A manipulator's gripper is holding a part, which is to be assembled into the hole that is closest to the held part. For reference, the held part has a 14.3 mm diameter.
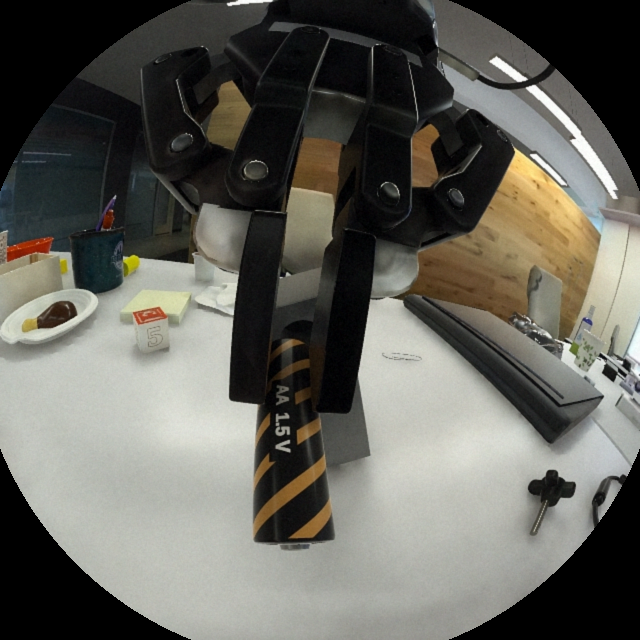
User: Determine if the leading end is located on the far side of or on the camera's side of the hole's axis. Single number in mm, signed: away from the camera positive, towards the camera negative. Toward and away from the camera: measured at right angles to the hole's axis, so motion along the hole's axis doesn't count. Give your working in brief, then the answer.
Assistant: Leading end at (287,355), hole at (302,341)
Gap along the axis ≈ 13.5 mm
Pushed straight in, it lands at (286,333)
Its miss has a component of 9.3 px towards the camera
Scale that way ≈ 2.57 px/mm
Offset = 9.3 / 2.57 = 3.6 mm
Answer: -3.6
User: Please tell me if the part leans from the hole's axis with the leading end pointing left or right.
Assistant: Right
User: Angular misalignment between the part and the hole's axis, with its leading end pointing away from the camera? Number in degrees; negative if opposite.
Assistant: -10
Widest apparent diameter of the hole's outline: 47 px
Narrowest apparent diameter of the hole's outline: 40 px
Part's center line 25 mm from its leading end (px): (288,434)
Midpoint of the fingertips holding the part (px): (288,394)
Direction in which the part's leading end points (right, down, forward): [-0.10, -0.58, 0.81]
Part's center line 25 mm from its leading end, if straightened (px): (292,422)
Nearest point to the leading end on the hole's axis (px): (306,364)
